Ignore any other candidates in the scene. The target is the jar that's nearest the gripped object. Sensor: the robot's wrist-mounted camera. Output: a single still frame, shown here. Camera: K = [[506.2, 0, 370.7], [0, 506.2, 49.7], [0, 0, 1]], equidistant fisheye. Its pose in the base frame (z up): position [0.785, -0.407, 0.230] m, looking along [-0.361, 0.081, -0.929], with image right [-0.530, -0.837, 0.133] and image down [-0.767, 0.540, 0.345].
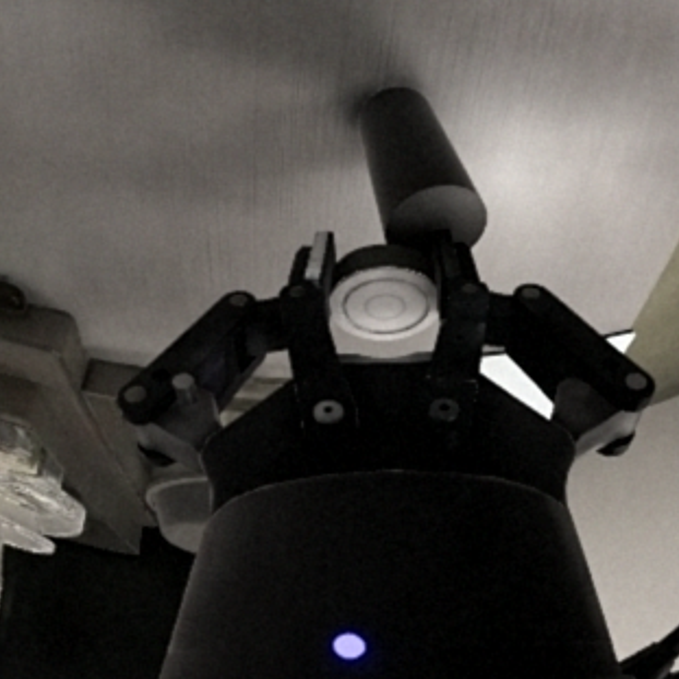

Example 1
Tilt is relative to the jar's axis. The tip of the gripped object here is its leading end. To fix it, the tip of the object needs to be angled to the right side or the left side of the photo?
It needs to be angled to the left side.
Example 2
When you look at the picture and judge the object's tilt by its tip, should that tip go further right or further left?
The tip should go further left.
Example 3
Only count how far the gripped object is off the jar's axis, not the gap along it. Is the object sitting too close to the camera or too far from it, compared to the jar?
Too far
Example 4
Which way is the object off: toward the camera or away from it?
Away from the camera, 10 mm.
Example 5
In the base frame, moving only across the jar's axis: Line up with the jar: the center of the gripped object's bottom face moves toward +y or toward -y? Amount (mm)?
-y, 27 mm
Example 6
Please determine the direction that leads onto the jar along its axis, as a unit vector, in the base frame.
[0.00, 0.00, -1.00]
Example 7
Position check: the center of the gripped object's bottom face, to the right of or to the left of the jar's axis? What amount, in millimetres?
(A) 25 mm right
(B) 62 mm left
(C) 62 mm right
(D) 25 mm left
D
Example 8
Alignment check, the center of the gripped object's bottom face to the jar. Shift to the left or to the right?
Right
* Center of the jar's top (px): (437, 228)
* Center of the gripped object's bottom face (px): (384, 282)
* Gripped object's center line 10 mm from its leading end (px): (384, 301)
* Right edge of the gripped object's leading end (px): (437, 272)
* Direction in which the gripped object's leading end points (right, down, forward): [-0.01, -0.36, 0.93]
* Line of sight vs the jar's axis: 43 degrees
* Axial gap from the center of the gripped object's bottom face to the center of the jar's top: 10 mm
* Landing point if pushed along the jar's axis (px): (380, 264)
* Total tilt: 7 degrees
